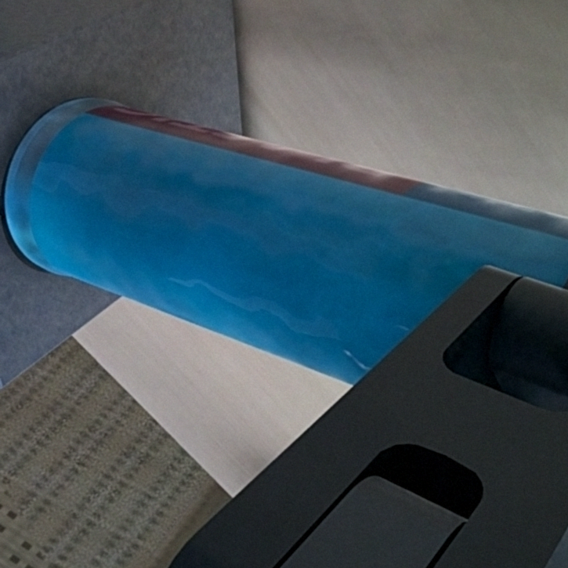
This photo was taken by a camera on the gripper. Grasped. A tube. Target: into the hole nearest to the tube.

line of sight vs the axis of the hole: 48°
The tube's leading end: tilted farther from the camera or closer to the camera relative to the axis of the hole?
farther
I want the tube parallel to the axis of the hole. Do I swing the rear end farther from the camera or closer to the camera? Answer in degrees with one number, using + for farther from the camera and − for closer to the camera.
+5
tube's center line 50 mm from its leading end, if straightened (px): x=236, y=236
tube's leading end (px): x=79, y=184
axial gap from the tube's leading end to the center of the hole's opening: 6.6 mm
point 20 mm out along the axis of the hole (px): x=133, y=205
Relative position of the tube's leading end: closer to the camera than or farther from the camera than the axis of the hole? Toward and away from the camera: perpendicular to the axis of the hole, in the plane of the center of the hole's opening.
closer
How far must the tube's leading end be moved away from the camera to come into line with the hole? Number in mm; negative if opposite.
+6.1
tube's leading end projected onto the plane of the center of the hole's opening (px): x=61, y=178
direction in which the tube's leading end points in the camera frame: [-0.86, -0.24, 0.45]
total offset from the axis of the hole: 6.2 mm
